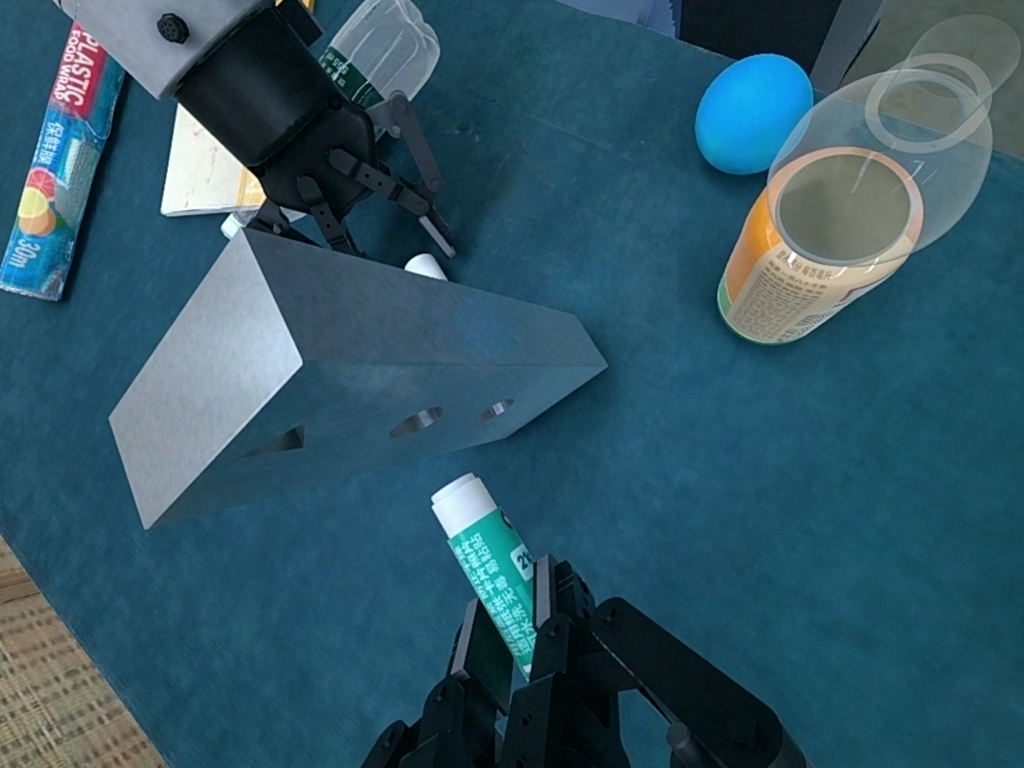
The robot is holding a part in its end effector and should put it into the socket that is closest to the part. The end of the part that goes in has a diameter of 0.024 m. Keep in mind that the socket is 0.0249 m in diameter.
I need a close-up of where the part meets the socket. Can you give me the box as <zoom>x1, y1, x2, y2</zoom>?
<zoom>180, 310, 580, 710</zoom>
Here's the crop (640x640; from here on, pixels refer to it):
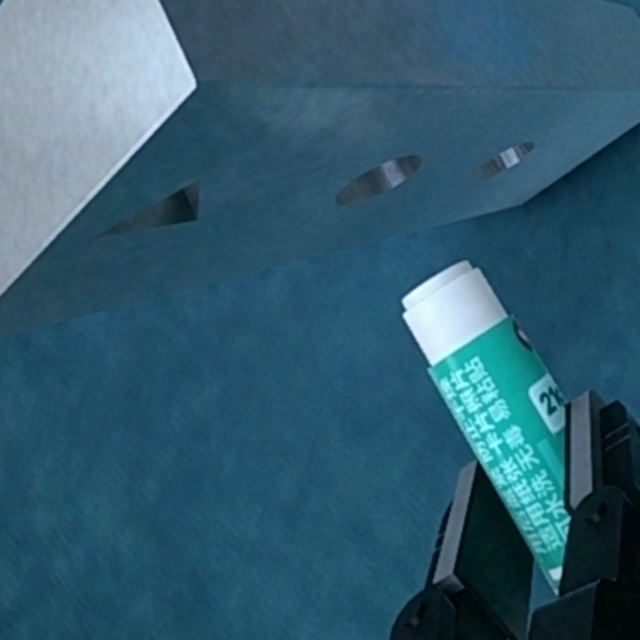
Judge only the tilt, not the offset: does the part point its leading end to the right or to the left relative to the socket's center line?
left
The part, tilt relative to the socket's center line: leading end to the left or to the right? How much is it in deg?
left, 3°
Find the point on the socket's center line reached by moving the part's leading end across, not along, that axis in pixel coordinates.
(432, 283)
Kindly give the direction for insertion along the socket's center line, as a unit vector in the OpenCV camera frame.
[-0.49, -0.84, 0.25]
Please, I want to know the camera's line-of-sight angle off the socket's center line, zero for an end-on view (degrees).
74°
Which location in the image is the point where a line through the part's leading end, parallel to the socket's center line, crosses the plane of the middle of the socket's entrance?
(381, 177)
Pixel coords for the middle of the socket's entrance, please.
(380, 180)
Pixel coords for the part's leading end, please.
(435, 280)
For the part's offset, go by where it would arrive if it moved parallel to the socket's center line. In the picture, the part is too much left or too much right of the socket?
Too much right
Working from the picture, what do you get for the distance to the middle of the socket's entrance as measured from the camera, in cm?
20.0 cm
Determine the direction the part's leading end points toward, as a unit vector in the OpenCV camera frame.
[-0.54, -0.82, 0.21]
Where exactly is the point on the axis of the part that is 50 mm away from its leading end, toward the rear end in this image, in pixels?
(544, 465)
